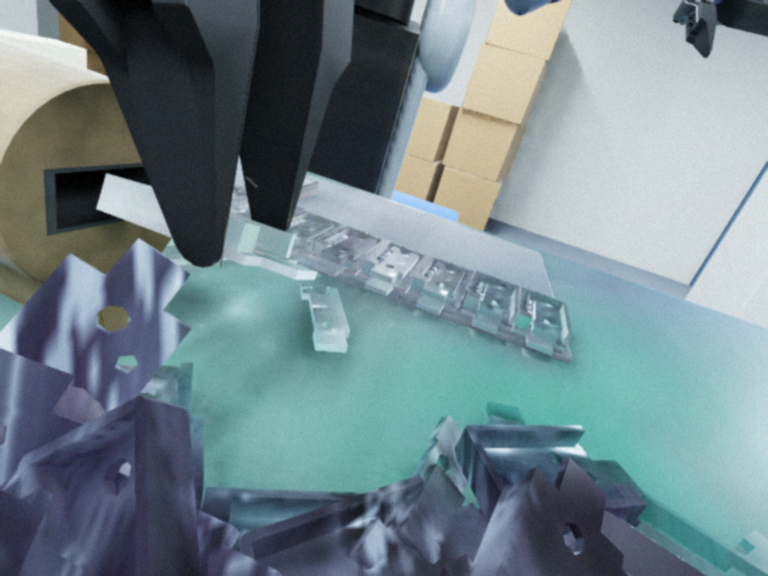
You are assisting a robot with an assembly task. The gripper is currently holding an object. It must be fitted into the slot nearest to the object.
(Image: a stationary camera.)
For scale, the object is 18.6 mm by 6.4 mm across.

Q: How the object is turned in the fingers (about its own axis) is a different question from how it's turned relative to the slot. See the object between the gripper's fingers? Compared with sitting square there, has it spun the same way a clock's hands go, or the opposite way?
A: It has spun the same way as a clock's hands, by 20°.
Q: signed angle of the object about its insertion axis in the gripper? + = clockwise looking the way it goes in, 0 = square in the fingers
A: +20°
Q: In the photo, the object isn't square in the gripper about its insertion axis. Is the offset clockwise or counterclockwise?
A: Clockwise
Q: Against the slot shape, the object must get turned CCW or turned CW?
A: CCW
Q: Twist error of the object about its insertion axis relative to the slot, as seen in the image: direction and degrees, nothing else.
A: clockwise 19°
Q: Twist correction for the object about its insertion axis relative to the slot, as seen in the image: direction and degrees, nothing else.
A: counterclockwise 19°
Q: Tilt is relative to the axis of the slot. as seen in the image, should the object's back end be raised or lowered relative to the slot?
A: it should be lowered.
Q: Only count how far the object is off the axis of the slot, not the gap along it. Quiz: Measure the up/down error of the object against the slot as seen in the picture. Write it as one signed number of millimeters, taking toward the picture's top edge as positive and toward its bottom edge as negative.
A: +1.0 mm
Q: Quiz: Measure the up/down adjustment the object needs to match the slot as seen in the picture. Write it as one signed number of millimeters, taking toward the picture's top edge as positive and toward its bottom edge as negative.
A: -1.0 mm
